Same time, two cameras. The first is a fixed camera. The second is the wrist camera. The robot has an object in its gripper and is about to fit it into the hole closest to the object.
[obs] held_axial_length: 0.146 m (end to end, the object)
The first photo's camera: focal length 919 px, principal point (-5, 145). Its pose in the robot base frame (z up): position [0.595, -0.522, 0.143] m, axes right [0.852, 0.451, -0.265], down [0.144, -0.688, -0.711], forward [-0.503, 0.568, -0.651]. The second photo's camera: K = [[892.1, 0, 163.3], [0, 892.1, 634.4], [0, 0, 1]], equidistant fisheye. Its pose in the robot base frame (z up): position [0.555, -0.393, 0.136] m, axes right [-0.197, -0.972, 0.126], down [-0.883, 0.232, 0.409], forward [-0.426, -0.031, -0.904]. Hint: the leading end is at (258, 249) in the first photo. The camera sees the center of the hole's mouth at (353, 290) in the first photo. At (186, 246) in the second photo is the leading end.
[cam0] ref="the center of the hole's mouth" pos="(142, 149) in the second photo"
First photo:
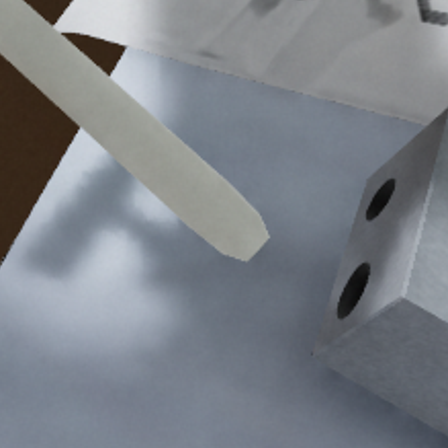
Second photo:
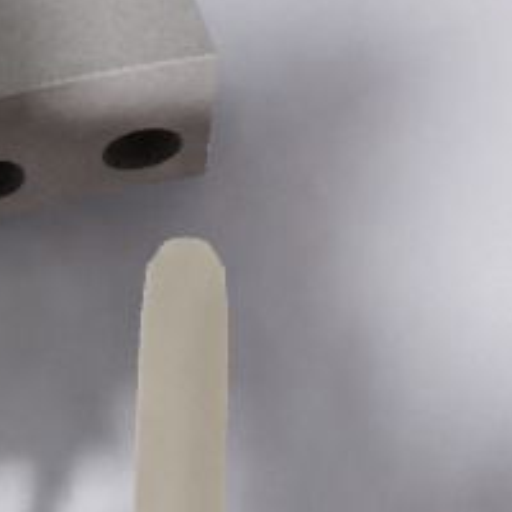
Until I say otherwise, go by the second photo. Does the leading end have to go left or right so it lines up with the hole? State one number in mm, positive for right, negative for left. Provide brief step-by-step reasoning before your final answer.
Leading end at (186, 246), hole at (142, 149)
Gap along the axis ≈ 19.1 mm
Pushed straight in, it lands at (156, 149)
Its miss has a component of 13.5 px right
Scale that way ≈ 6.43 px/mm
Offset = 13.5 / 6.43 = 2.1 mm
=> -2.1

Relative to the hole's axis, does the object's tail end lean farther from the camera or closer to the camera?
closer

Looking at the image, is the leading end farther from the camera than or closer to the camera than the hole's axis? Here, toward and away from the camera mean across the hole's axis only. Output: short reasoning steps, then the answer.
The second photo: leading end at (186, 246), hole at (142, 149)
The first photo: leading end at (258, 249), hole at (353, 290)
Let g be the gap along the axis, d the offset away from the second photo's camera, and s the offset to the right in the second photo
s ≈ 2.1 mm
In the second photo it looks 15.8 mm out along the axis: 0.8 g + 0.6 d - 0.01 s = 15.8
In the first photo it looks 2.1 mm across the axis (down is positive): 0.74 d + 0.68 s = 2.1
Solving: g = 19.1 mm, d = 0.9 mm
=> farther
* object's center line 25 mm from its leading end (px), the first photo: (159, 160)
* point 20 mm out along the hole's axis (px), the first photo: (259, 236)
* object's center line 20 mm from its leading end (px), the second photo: (183, 366)
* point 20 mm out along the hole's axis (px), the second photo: (173, 251)
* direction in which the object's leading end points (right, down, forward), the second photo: [0.03, -0.99, 0.13]
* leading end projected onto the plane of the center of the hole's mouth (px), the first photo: (348, 301)

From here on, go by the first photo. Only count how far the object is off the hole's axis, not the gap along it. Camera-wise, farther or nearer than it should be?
Nearer

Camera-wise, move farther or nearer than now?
Farther

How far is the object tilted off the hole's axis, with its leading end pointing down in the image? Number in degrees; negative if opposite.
12

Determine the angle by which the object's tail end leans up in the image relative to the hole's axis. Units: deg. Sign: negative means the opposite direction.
12
